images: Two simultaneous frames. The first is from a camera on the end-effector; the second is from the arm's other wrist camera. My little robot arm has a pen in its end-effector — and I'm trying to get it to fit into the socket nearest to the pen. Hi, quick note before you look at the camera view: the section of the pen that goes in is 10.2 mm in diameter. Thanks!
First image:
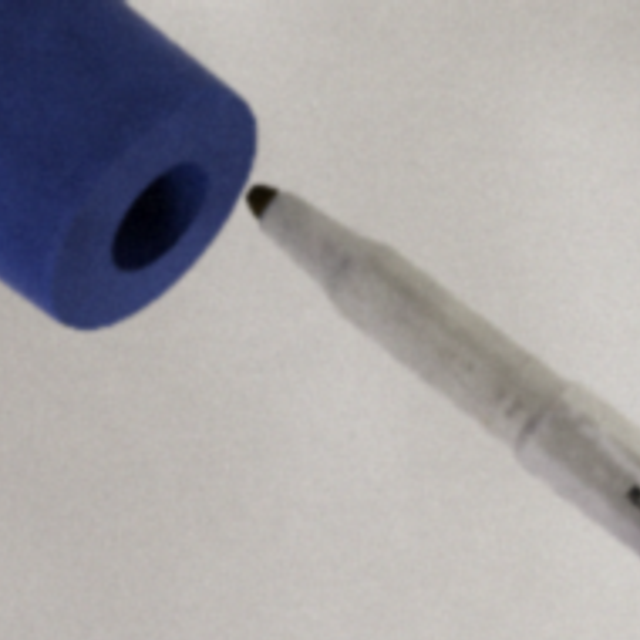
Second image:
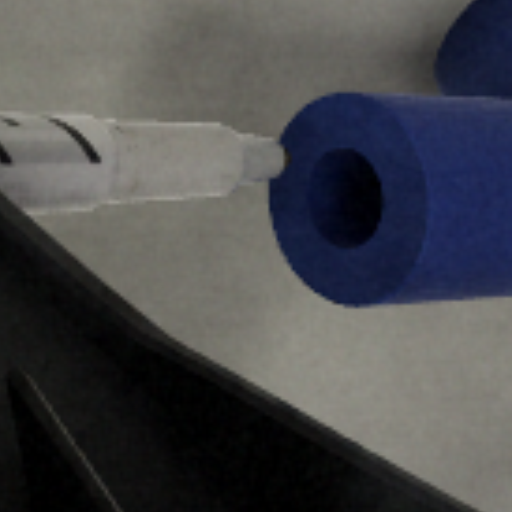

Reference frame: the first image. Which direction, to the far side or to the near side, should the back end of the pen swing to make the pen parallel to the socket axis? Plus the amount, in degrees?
1.2° to the far side
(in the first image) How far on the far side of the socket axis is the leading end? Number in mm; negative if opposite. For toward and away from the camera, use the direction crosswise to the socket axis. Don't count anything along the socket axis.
+4.6
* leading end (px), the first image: (251, 191)
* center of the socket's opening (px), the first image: (161, 217)
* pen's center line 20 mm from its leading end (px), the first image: (442, 340)
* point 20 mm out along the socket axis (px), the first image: (367, 374)
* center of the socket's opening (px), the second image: (344, 197)
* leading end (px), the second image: (286, 157)
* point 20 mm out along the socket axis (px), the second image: (223, 199)
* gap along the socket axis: 2.4 mm
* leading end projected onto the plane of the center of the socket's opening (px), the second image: (300, 158)
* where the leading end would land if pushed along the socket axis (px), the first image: (226, 172)
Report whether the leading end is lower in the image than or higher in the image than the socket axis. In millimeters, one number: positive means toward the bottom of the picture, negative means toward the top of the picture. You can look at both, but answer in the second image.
-4.5
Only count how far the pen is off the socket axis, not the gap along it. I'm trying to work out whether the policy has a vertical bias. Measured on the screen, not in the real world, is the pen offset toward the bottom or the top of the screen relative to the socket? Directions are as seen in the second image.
Top
